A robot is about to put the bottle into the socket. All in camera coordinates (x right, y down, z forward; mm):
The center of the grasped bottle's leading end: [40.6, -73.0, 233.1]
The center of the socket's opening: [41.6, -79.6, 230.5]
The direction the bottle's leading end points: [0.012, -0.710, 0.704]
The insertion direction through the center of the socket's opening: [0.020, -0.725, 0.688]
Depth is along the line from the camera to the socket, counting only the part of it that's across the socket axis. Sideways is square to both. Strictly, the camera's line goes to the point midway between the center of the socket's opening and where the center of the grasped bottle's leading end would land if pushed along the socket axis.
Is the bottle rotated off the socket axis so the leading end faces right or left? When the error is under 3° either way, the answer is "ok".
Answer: ok
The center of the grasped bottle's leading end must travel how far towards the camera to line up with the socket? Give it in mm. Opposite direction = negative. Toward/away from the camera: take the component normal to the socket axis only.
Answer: 6
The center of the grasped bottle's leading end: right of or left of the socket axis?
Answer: Left
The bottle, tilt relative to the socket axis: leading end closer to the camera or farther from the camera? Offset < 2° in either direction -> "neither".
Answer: neither
